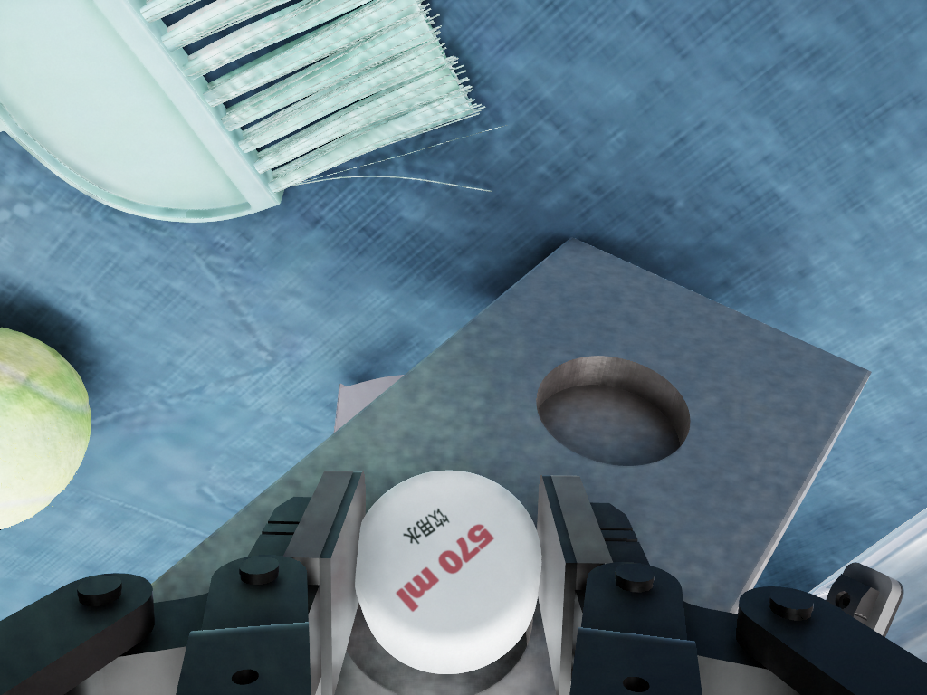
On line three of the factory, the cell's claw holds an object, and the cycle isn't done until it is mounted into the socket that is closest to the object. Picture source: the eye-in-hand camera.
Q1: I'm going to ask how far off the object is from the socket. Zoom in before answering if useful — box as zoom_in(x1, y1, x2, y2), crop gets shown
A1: zoom_in(260, 265, 690, 695)
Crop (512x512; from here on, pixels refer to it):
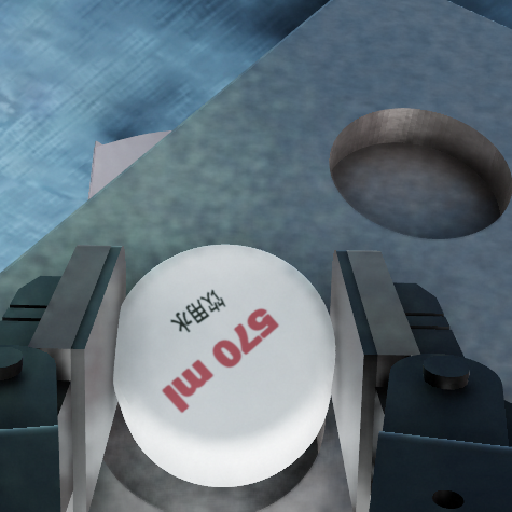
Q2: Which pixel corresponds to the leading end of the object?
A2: [225, 384]
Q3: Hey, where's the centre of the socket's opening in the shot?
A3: [209, 408]
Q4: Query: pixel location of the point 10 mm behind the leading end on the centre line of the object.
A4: [222, 360]
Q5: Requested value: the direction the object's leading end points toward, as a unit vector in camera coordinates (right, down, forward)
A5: [0.03, 0.58, 0.81]
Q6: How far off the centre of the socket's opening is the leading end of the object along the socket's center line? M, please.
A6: 0.0057 m
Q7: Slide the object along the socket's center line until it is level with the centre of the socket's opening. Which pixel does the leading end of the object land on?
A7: [223, 404]
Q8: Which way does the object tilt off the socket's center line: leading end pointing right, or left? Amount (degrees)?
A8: Right, 5 degrees
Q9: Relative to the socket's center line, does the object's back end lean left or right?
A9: Left
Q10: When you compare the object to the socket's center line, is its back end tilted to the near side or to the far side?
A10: Near side
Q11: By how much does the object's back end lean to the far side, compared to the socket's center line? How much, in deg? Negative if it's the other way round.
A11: -13
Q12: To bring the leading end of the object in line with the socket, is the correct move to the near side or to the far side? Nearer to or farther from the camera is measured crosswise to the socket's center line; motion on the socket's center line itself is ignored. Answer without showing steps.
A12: Near side
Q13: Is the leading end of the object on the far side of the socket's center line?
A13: Yes
